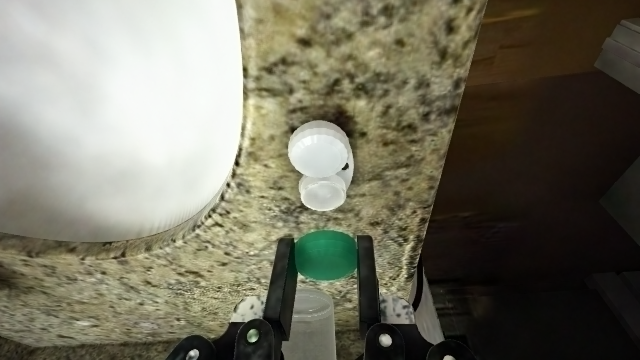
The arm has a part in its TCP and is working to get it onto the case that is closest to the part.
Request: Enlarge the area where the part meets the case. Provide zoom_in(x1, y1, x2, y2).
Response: zoom_in(250, 140, 410, 300)
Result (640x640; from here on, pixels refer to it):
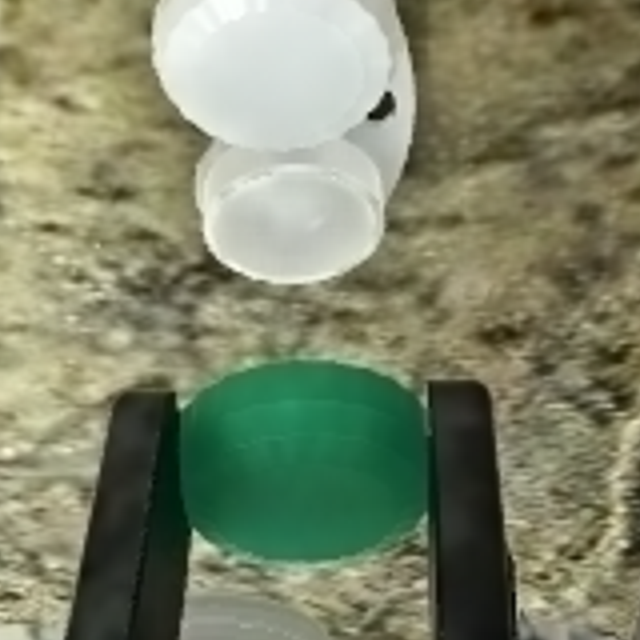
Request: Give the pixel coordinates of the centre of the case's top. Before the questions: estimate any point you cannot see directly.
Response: (293,228)
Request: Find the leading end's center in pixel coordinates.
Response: (303,438)
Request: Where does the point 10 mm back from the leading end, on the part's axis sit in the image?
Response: (305,513)
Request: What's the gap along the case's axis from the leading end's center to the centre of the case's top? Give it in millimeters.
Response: 38 mm
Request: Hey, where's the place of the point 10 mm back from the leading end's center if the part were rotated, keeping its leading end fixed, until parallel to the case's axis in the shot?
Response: (306,515)
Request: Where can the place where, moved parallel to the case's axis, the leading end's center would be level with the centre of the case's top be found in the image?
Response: (294,207)
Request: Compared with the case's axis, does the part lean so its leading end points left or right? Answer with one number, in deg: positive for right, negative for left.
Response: 0
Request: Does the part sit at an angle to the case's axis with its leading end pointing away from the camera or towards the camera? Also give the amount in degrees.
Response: Away, 3°
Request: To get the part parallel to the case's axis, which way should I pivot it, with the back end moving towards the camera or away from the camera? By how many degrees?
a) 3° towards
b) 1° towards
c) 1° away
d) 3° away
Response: d
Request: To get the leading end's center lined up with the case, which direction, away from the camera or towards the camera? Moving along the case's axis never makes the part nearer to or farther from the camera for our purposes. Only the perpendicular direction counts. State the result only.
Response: Away
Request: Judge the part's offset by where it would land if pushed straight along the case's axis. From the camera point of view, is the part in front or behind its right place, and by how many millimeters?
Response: In front, 5 mm
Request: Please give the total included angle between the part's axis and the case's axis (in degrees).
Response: 3°
